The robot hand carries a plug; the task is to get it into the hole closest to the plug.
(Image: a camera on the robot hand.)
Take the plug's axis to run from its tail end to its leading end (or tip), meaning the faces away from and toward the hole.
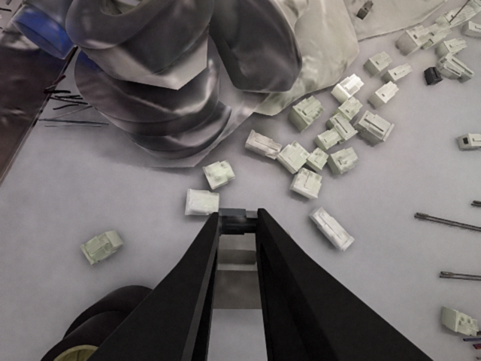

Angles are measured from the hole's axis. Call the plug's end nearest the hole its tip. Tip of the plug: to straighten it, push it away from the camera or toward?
Toward
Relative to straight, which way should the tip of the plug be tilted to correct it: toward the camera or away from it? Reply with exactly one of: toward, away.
toward
